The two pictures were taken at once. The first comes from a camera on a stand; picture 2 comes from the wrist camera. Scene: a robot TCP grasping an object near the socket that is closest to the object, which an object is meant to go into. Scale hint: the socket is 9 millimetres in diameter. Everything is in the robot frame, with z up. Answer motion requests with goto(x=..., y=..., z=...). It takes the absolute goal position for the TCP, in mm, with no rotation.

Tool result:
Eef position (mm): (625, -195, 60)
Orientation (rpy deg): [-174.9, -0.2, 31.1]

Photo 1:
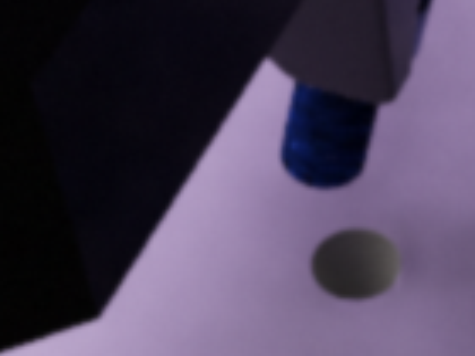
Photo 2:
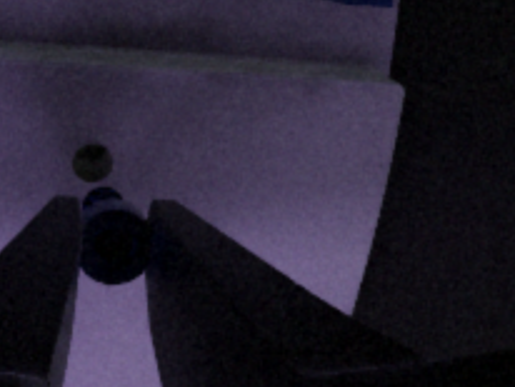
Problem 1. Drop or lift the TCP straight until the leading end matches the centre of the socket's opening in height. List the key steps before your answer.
Now at (625, -195, 60)
Move by (0, 0, -17)
x: 625 + 0 = 625
y: -195 + 0 = -195
z: 60 - 17 = 43
Answer: goto(x=625, y=-195, z=43)
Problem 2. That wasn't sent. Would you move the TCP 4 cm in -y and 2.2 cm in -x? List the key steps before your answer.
Now at (625, -195, 60)
Move by (-22, -40, 0)
x: 625 - 22 = 603
y: -195 - 40 = -235
z: 60 + 0 = 60
Answer: goto(x=603, y=-235, z=60)
